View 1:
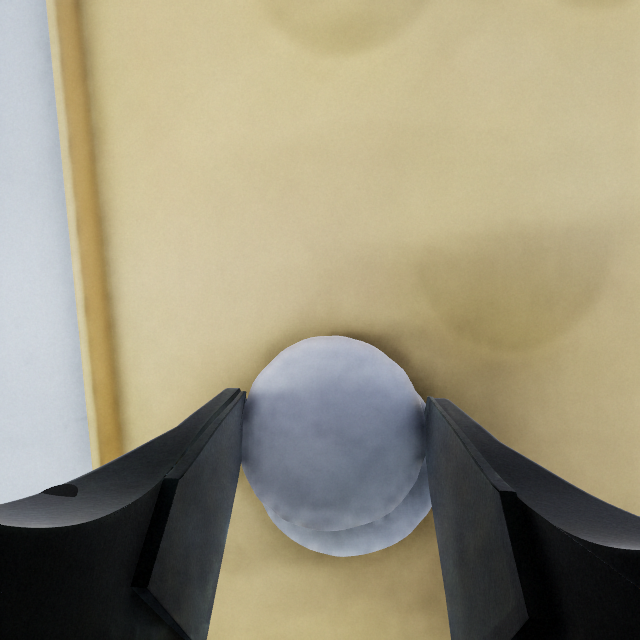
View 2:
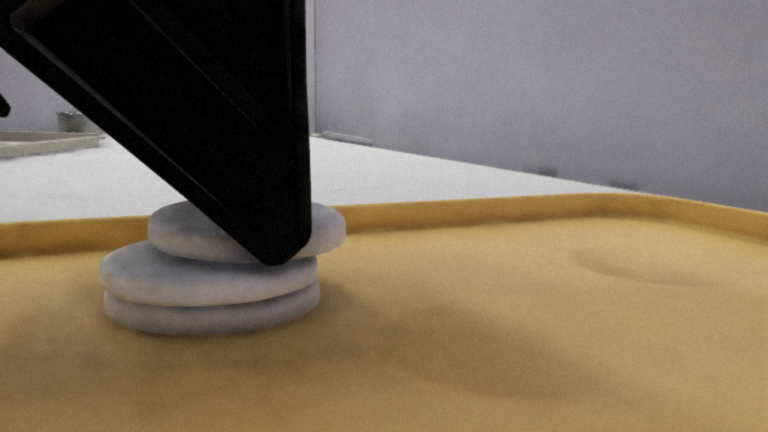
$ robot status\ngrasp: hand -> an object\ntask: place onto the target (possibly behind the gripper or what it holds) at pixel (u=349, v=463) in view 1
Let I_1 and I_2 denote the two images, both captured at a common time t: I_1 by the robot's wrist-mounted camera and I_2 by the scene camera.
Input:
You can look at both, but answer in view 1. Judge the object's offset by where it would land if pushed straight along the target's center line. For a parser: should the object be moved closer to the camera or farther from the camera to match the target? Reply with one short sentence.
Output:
It should be moved farther from the camera.

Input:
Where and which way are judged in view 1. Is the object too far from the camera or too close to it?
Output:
Too close to the camera, by 10.5 mm.

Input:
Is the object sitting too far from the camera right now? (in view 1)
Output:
No

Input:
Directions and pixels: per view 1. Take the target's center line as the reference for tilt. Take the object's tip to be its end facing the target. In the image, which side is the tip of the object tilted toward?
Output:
Left

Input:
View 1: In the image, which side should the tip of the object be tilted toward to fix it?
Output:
Right

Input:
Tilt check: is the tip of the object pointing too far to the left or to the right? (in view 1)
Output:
left

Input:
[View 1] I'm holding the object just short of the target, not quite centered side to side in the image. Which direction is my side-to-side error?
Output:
Leftward.

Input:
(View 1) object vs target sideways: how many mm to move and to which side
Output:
4.3 mm, right

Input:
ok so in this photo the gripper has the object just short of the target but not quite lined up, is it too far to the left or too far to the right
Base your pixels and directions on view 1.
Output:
too far to the left
